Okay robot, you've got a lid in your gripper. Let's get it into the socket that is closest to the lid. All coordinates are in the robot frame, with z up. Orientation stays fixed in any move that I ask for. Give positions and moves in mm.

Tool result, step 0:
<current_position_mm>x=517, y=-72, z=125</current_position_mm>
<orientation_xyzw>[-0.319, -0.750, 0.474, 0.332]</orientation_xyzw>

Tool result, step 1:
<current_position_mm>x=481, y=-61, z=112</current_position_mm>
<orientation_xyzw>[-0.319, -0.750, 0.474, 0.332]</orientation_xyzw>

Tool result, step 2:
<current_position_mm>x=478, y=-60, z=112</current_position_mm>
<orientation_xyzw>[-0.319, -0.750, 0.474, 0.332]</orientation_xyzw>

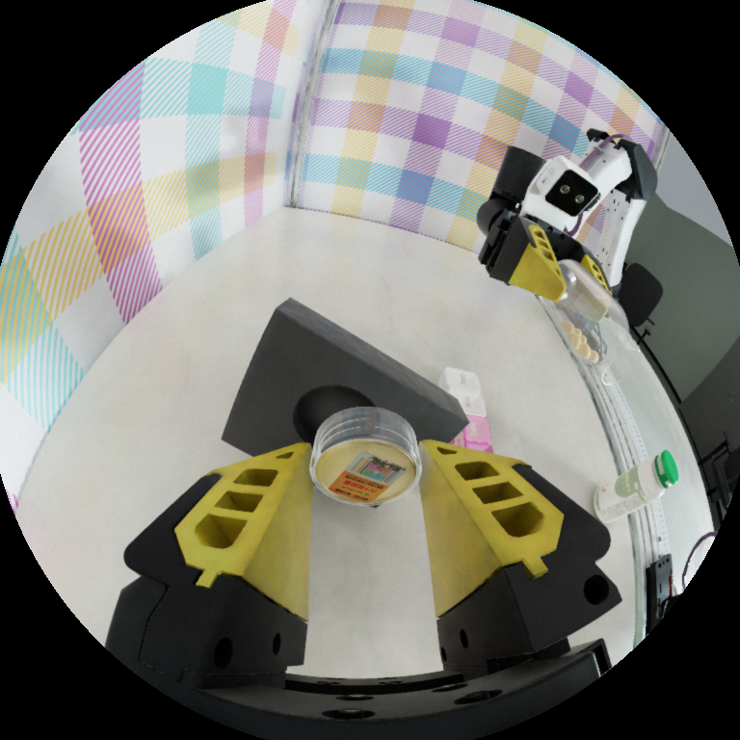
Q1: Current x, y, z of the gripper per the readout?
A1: x=478, y=-60, z=112
